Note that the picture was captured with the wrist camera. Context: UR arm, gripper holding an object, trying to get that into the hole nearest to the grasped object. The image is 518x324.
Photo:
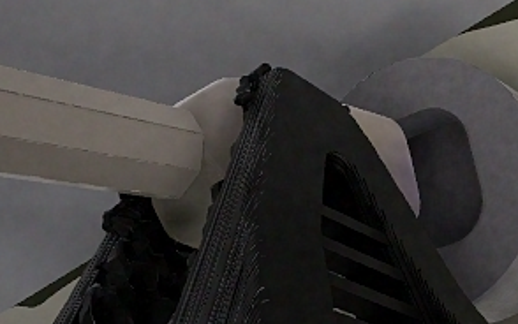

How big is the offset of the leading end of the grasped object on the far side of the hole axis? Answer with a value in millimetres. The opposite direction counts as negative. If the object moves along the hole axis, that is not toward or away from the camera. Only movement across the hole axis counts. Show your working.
Leading end at (369, 191), hole at (411, 183)
Gap along the axis ≈ 2.5 mm
Pushed straight in, it lands at (377, 193)
Its miss has a component of 30.2 px farther from the camera
Scale that way ≈ 5.14 px/mm
Offset = 30.2 / 5.14 = 5.9 mm
Answer: 5.9
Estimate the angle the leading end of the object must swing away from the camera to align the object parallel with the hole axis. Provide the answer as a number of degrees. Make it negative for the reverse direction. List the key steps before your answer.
Leading end at (369, 191)
50 mm back along its center line: (125, 145)
If it were straight, that would be at (156, 127)
The difference has a component of 26.1 px farther from the camera
At about 5.53 px/mm, that's 26.1 / 5.53 = 4.7 mm
Its rear end leans asin(4.7 / 50) = 5° that way, so its leading end points closer to the camera
Answer: 5
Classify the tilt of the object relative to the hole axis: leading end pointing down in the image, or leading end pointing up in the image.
Up
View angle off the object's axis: 38°
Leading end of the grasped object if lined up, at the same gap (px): (404, 181)
